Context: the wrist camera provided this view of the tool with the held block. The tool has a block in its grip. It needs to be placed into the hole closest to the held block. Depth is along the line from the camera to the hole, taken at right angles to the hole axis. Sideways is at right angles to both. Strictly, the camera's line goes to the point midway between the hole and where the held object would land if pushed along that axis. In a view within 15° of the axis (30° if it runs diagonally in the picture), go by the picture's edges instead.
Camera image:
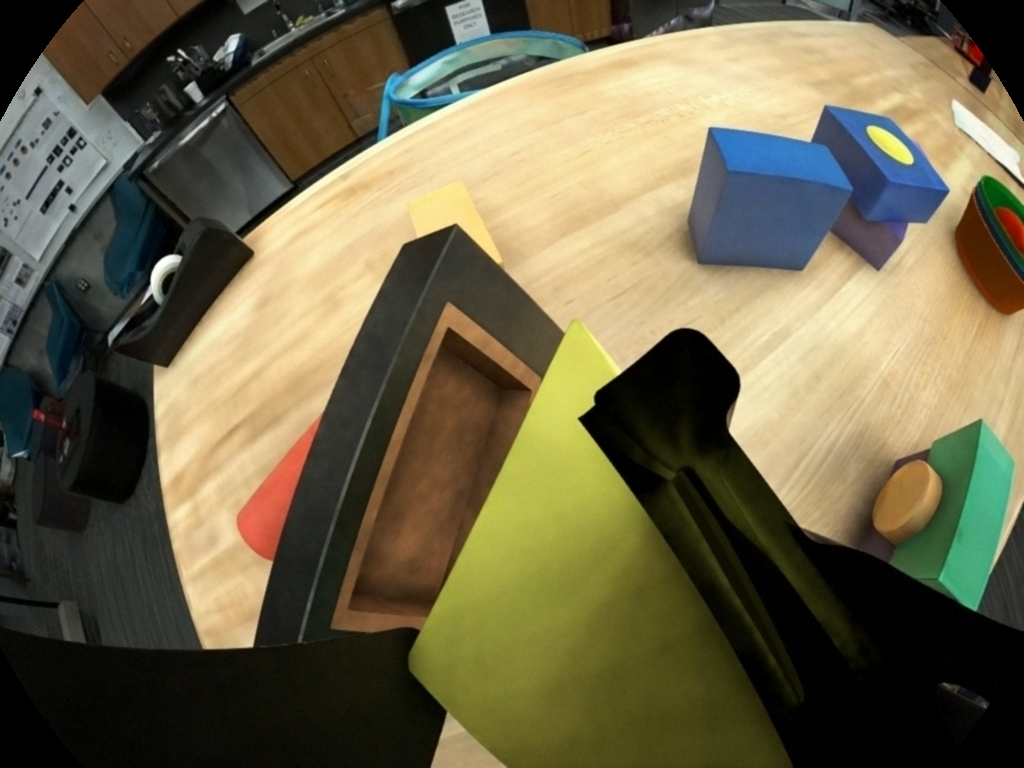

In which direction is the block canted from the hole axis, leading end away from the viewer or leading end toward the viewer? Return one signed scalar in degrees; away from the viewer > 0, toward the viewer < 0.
10
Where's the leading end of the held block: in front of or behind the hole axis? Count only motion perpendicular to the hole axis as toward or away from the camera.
In front
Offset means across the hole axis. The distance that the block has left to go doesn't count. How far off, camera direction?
3.6 mm too close to the camera.
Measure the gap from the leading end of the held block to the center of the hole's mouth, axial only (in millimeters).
36.1
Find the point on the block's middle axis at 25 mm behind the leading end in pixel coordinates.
[673, 543]
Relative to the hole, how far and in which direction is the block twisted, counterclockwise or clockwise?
It's twisted 11° clockwise.
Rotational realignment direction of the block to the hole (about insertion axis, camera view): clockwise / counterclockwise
counterclockwise
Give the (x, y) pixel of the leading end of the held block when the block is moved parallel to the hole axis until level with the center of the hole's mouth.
[444, 485]
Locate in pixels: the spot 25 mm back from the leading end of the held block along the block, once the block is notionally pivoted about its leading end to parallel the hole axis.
[680, 547]
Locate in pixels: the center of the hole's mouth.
[453, 489]
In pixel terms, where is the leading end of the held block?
[561, 520]
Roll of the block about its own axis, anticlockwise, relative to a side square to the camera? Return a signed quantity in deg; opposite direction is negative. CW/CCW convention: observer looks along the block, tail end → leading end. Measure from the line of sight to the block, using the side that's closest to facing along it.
-13
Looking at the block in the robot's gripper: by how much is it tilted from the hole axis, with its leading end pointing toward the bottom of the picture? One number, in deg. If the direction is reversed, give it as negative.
1
